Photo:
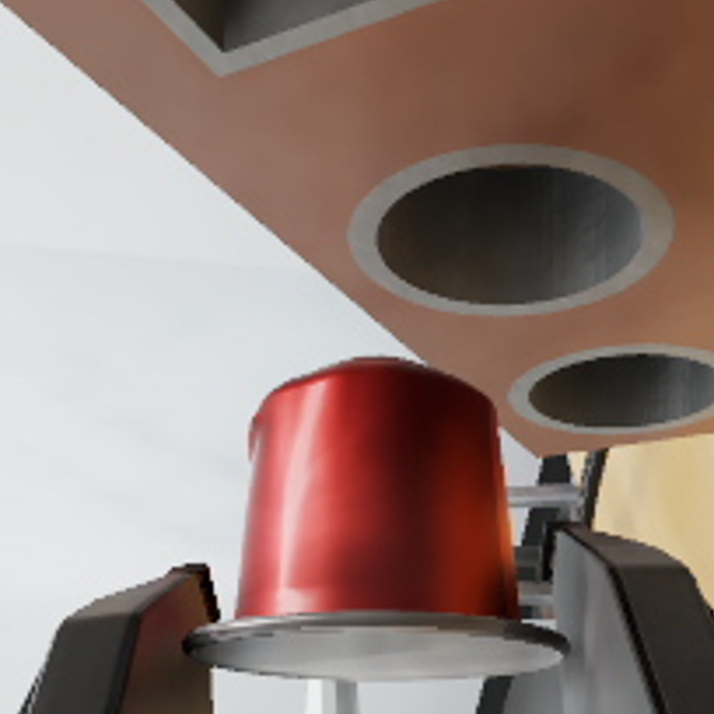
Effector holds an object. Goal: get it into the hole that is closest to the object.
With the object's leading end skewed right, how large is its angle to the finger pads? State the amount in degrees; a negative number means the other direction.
+4

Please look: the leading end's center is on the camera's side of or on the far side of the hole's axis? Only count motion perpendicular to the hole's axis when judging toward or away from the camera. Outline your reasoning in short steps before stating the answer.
Leading end at (379, 378), hole at (509, 243)
Gap along the axis ≈ 17.4 mm
Pushed straight in, it lands at (380, 209)
Its miss has a component of 33.3 px towards the camera
Scale that way ≈ 5.23 px/mm
Offset = 33.3 / 5.23 = 6.4 mm
So: Camera's side
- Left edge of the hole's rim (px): (375, 243)
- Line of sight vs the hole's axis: 61 degrees
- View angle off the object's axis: 68 degrees
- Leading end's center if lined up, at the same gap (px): (508, 403)
